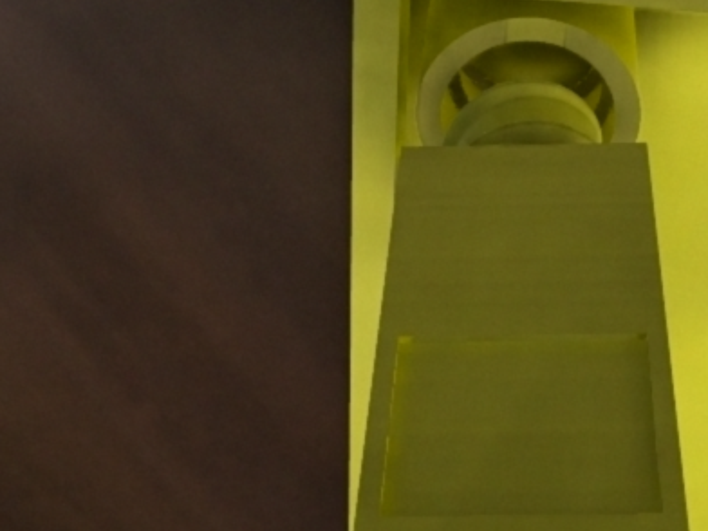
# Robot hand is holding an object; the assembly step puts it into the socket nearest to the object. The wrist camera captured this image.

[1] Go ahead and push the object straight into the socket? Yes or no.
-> No. Swing the object's tail end 2° to the far side, pivoting on its leading end. Then push it straight in.
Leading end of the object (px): (528, 139)
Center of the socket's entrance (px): (528, 118)
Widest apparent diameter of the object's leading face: 147 px
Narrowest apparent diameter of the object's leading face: 126 px
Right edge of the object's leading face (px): (602, 141)
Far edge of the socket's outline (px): (526, 190)
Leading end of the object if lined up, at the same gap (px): (527, 137)
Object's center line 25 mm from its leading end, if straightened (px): (524, 249)
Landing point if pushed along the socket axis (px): (528, 121)
